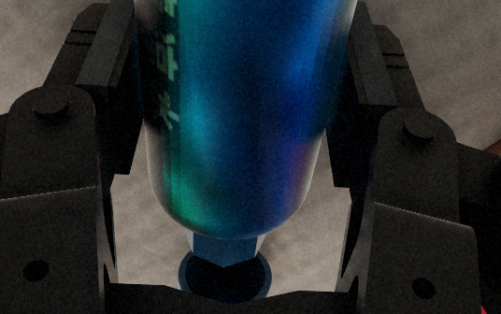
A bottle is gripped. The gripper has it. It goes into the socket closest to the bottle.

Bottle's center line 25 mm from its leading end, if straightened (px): (231, 159)

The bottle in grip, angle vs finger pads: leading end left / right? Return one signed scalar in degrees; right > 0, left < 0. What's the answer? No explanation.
-0.4
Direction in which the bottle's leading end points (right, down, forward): [-0.10, 0.72, 0.68]
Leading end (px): (225, 230)
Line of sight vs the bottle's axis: 34.9°

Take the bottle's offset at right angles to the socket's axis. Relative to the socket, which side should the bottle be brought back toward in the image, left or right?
Right

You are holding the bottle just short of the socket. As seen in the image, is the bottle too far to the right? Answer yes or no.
No
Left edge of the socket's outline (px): (184, 269)
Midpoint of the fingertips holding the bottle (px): (240, 40)

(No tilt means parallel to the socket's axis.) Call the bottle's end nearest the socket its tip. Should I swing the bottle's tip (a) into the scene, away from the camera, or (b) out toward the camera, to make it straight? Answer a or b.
b
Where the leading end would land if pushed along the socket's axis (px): (221, 278)
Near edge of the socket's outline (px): (222, 306)

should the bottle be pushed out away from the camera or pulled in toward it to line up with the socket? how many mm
pushed out away from the camera, 2 mm

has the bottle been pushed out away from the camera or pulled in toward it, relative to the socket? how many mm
pulled in toward the camera, 2 mm
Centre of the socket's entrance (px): (225, 272)
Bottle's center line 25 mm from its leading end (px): (230, 172)
